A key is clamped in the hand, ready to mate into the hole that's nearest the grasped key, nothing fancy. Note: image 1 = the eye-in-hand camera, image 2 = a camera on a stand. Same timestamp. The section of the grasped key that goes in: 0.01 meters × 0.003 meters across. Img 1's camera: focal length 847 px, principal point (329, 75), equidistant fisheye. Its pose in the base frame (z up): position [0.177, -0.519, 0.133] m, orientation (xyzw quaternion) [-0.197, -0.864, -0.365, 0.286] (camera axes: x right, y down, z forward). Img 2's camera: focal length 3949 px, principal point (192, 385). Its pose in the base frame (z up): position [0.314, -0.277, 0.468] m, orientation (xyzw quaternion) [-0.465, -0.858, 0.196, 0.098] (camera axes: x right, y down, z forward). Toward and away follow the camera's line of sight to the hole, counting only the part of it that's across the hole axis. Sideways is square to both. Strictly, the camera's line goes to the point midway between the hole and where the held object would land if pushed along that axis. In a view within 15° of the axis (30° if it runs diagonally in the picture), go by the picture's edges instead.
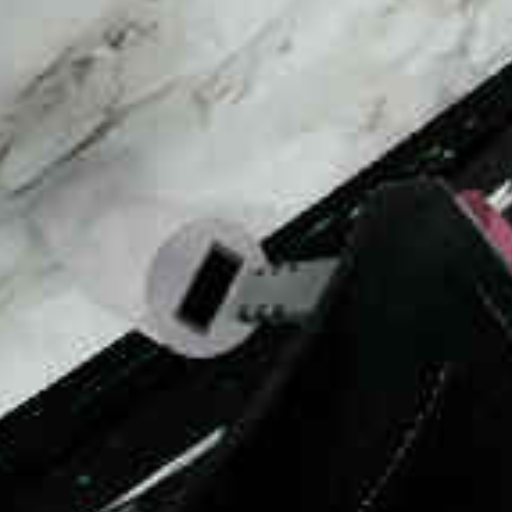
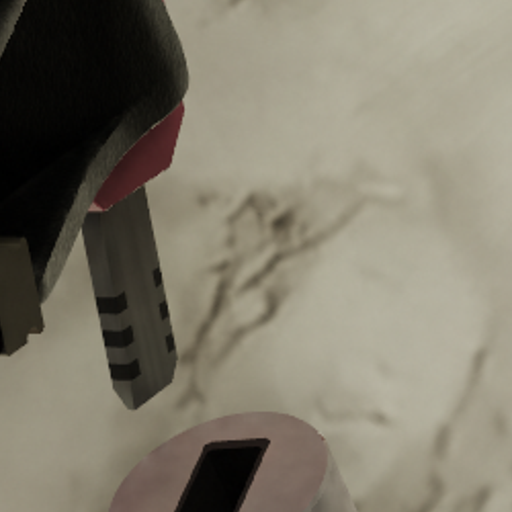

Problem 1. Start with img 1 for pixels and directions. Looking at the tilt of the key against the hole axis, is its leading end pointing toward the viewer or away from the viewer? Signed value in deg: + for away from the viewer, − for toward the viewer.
-6
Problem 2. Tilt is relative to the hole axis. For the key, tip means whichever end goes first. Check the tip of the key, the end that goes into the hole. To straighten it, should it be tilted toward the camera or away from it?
Away from it
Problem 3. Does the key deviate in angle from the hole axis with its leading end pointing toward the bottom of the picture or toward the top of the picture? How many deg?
down, 17°
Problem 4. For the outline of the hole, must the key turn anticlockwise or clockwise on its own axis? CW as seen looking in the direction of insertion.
anticlockwise
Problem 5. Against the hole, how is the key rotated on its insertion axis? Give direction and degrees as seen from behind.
Clockwise 8°
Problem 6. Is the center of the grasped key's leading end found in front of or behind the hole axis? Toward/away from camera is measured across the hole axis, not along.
in front
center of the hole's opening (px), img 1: (209, 288)
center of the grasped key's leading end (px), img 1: (236, 296)
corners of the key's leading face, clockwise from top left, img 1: (242, 271), (249, 278), (231, 322), (223, 316)
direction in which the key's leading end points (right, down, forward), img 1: [-0.75, 0.23, 0.62]
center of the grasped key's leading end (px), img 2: (150, 397)
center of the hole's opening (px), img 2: (216, 488)
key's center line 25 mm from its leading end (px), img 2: (109, 190)
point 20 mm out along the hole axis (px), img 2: (155, 357)
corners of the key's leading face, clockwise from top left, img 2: (121, 412), (162, 381), (178, 382), (137, 413)
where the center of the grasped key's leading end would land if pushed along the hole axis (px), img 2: (193, 489)
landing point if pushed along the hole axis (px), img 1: (197, 281)
